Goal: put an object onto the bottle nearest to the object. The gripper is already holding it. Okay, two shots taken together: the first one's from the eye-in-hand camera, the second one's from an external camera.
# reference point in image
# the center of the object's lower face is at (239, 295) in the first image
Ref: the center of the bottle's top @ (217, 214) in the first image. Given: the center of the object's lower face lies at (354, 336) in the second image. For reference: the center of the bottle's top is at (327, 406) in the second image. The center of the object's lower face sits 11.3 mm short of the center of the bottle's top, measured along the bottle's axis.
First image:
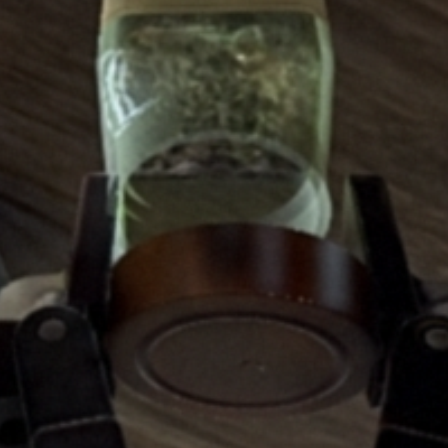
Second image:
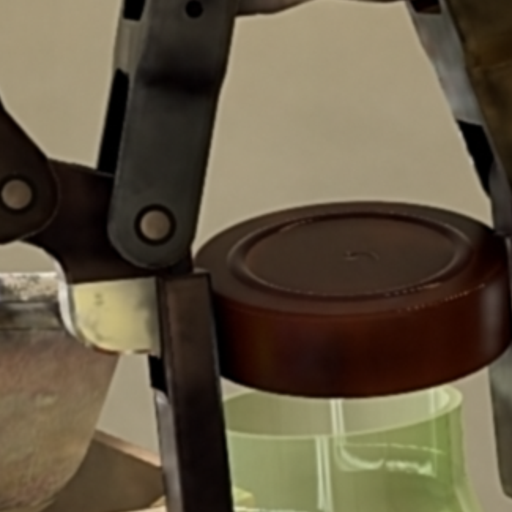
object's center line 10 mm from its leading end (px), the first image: (240, 351)
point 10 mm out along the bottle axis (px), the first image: (218, 258)
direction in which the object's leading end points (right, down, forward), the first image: [0.08, -0.73, 0.68]
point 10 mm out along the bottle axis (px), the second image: (322, 337)
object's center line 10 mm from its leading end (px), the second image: (350, 270)
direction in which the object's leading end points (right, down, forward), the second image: [0.04, 0.93, 0.37]
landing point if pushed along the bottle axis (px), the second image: (360, 415)
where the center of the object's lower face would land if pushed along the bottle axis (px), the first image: (236, 245)

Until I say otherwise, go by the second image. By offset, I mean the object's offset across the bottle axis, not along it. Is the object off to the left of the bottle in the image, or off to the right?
It's off to the right.

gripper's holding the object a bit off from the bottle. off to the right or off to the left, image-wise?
to the right

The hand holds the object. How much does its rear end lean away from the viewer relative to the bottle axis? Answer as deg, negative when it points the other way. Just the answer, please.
-10.5

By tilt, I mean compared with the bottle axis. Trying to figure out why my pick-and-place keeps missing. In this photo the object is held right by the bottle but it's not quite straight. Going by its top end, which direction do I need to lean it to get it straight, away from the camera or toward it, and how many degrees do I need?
Away from the camera, 10.5°

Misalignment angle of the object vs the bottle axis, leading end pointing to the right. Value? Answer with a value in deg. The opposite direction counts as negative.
-1.0

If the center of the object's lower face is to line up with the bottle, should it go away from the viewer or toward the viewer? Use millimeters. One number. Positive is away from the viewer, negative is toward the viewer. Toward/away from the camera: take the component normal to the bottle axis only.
7.1

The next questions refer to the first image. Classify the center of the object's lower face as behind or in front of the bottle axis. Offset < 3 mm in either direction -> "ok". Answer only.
behind
